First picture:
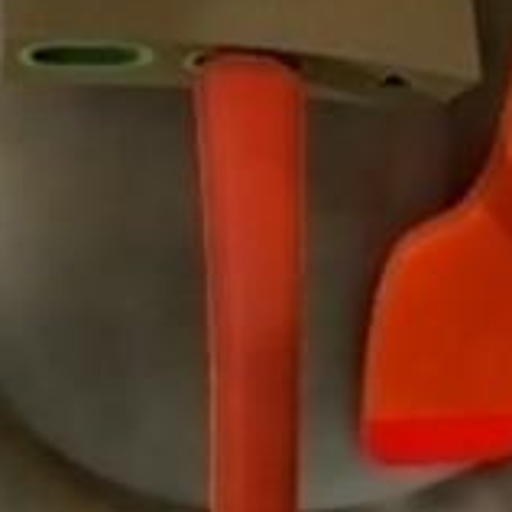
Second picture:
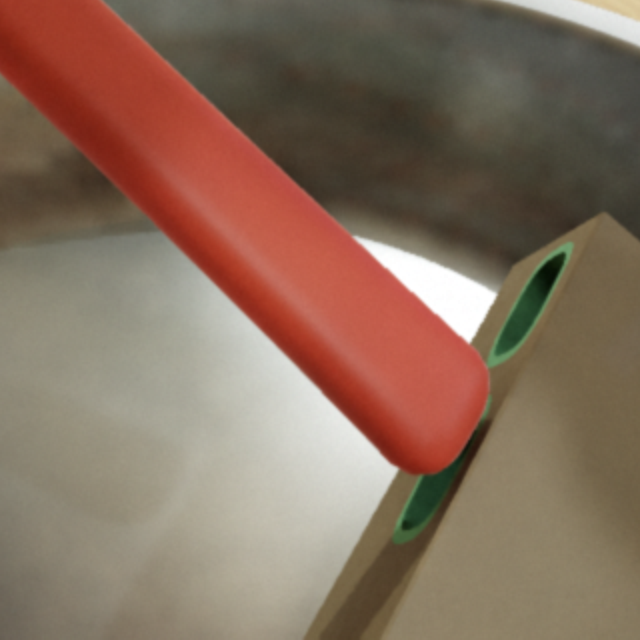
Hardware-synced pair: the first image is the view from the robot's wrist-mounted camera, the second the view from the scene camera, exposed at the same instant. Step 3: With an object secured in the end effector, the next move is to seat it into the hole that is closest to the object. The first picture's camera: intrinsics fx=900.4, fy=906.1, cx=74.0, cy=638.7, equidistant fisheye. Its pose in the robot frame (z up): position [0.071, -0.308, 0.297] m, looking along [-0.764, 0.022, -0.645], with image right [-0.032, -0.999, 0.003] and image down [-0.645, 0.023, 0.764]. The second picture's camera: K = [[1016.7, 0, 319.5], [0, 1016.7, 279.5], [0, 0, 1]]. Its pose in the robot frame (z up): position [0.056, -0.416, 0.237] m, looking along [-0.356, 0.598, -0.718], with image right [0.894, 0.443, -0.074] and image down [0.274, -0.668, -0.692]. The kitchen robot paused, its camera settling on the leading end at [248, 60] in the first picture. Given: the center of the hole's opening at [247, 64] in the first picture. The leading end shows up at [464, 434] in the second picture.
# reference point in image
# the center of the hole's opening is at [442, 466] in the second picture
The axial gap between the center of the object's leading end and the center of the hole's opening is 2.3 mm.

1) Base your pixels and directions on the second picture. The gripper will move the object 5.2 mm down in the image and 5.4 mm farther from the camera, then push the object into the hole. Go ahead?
No. Tilt the object's tail end 4.8 degrees down in the image and 3.6 degrees farther from the camera, pivoting on its leading end. Then make that move, and push it straight in.
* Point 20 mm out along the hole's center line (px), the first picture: [253, 157]
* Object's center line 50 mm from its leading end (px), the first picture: [255, 311]
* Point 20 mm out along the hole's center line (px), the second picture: [331, 378]
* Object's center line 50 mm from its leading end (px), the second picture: [191, 170]
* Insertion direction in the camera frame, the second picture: [0.77, 0.62, 0.13]
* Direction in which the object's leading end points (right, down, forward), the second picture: [0.71, 0.68, 0.18]
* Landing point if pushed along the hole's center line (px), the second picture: [476, 444]
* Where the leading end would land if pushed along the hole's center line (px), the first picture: [247, 50]

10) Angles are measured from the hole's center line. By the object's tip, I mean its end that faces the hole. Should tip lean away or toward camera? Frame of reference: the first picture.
toward

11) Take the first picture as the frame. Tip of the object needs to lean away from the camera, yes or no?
No
